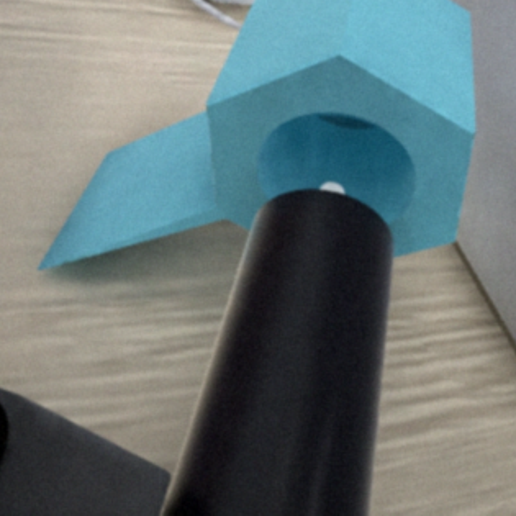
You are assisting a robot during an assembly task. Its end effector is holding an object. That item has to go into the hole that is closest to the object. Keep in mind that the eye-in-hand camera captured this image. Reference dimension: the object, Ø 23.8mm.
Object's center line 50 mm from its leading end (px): (276, 473)
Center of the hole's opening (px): (335, 177)
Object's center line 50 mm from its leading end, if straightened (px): (277, 471)
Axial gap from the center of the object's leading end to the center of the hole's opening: 1.1 mm
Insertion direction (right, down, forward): [0.15, -0.58, 0.80]
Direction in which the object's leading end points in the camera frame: [0.15, -0.59, 0.79]
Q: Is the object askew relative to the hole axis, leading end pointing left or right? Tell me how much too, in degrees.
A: 0 deg
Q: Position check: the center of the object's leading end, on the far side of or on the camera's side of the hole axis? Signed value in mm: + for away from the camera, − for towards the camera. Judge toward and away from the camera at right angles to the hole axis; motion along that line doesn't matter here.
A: 2.5
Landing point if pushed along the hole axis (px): (333, 187)
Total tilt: 1 deg
